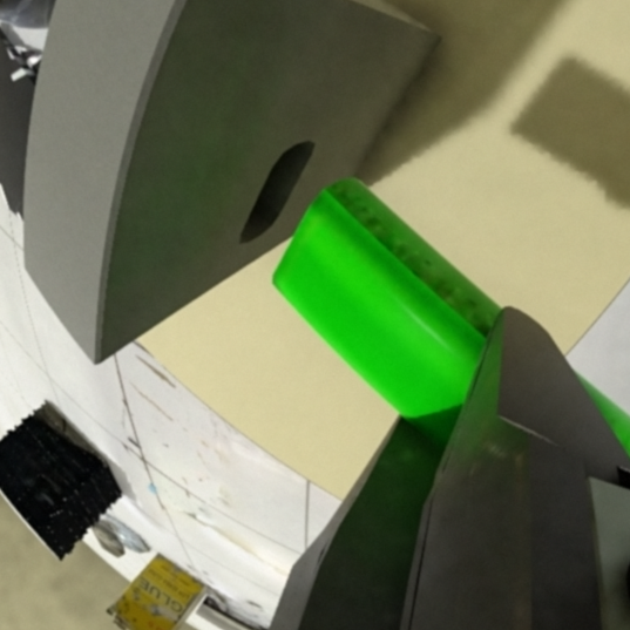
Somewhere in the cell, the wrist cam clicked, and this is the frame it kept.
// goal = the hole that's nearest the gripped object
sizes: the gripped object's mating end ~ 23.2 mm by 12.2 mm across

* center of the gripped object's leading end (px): [314, 233]
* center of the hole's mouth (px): [276, 193]
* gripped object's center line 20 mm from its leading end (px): [403, 320]
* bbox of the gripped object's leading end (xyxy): [271, 177, 360, 283]
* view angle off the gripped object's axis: 69.4 degrees
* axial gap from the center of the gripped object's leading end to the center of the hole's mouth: 14 mm
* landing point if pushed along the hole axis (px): [252, 181]
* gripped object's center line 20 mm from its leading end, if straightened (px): [412, 309]
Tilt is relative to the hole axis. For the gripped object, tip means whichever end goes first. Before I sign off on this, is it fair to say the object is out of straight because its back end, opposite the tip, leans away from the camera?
No
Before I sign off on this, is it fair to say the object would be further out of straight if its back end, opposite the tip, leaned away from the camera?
No
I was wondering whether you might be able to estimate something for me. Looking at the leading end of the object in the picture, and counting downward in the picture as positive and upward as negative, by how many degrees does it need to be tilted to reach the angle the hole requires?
+6.0°
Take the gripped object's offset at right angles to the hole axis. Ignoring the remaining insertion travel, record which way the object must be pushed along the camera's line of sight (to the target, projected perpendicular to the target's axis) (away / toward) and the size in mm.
Away, 14 mm
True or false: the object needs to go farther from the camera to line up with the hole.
True
